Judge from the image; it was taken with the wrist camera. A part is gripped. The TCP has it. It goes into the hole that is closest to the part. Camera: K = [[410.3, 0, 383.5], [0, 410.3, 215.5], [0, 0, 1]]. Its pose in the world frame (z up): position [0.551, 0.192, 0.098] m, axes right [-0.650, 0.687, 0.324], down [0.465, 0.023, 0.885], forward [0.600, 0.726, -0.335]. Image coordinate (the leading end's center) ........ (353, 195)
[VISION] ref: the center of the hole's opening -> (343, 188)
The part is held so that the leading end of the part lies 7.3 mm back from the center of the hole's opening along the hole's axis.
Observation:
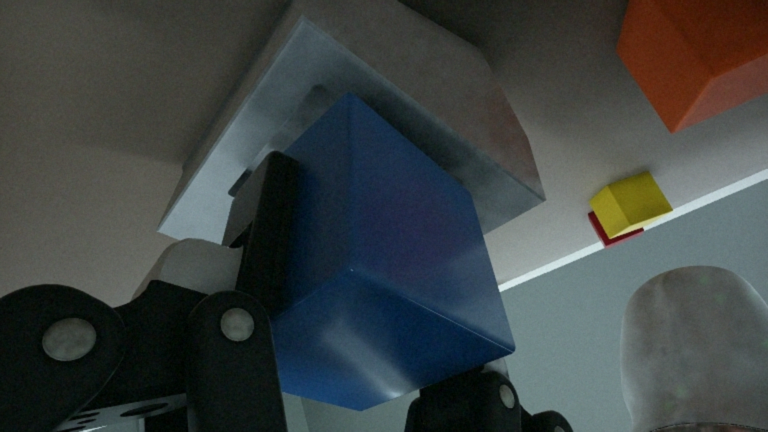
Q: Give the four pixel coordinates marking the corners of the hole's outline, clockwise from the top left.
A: (317, 81), (466, 183), (359, 256), (226, 193)

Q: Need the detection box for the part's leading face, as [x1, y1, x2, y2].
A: [230, 86, 472, 264]

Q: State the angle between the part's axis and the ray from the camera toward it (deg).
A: 45°

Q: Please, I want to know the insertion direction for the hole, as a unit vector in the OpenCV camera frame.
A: [0.02, -0.78, 0.63]

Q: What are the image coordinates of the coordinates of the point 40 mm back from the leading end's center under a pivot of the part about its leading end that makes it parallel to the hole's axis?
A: (341, 326)

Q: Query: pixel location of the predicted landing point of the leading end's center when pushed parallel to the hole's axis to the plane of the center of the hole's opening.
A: (355, 177)

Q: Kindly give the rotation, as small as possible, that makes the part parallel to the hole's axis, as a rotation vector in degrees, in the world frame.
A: [2, 5, 3]

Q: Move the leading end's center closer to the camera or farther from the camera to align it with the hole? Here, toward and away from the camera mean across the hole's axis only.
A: farther

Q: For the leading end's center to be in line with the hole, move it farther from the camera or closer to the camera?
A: farther

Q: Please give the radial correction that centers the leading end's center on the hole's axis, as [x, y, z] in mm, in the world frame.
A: [6.6, 0.3, 0.2]

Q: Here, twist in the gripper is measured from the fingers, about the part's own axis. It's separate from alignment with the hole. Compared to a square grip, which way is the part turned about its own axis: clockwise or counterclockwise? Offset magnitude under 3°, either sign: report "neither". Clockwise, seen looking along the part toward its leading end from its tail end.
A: clockwise

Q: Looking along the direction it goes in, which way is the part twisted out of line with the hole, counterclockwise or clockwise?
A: It's twisted 7° clockwise out of line.

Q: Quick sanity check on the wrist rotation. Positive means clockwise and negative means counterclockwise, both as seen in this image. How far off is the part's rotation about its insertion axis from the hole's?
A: 7°

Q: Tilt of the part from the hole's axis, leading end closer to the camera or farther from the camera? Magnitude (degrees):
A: farther, 3°

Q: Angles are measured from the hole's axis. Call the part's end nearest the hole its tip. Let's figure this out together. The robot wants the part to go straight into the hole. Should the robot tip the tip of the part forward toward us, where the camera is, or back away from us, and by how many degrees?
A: Forward toward us, 3 degrees.

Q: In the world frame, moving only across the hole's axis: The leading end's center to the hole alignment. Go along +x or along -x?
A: +x

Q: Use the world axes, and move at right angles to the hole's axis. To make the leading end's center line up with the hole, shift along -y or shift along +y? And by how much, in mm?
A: +y, 0.3 mm
